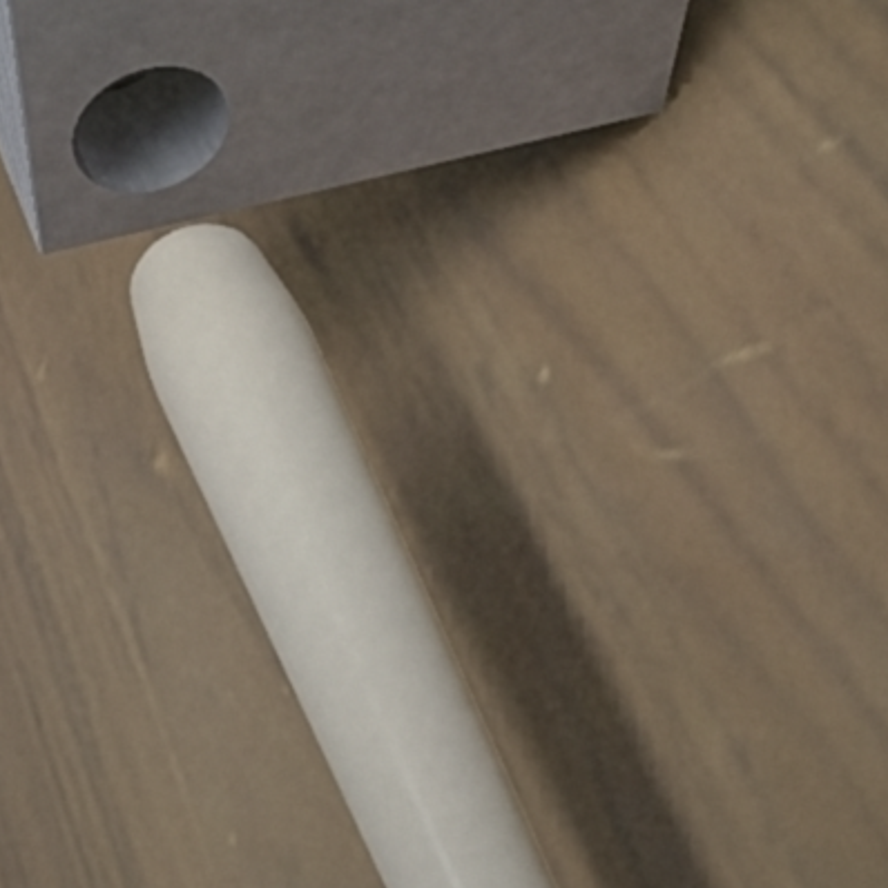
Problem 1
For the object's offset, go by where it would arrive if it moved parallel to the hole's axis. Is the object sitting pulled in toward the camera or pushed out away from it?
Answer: Pushed out away from the camera, 3 mm.

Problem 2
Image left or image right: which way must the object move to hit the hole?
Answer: Image right
